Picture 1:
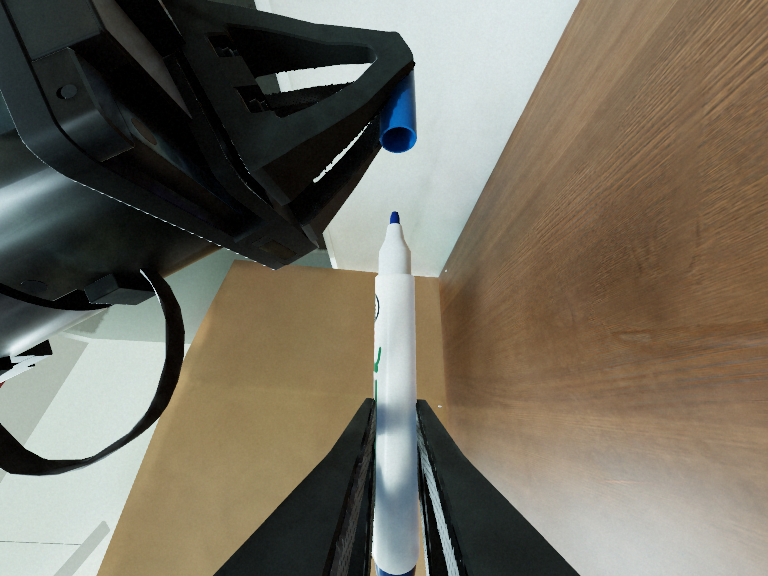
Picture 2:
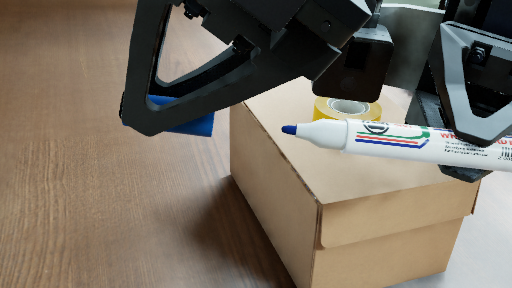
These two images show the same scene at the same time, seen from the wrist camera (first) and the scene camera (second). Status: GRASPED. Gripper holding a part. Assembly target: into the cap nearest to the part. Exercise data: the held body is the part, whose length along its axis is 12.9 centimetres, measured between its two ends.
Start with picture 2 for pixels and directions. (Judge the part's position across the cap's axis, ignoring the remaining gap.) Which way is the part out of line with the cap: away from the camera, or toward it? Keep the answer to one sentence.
It is out of line toward the camera.
